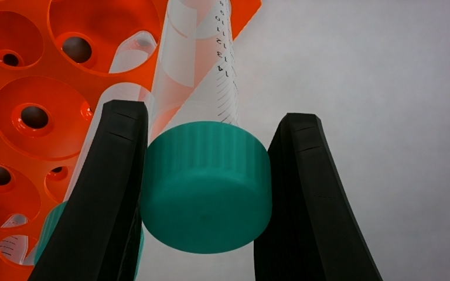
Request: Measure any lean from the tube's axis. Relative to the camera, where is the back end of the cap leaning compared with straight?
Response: Away from the camera
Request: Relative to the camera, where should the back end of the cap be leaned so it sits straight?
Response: Toward the camera
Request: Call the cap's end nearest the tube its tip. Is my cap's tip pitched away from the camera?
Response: No.
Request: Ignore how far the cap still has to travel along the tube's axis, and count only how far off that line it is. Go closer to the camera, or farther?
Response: Closer.
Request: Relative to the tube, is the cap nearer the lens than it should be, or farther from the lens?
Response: Farther
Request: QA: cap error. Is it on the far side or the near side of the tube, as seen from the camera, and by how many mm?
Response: Far side, 3 mm
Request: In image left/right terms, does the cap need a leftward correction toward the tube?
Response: Yes
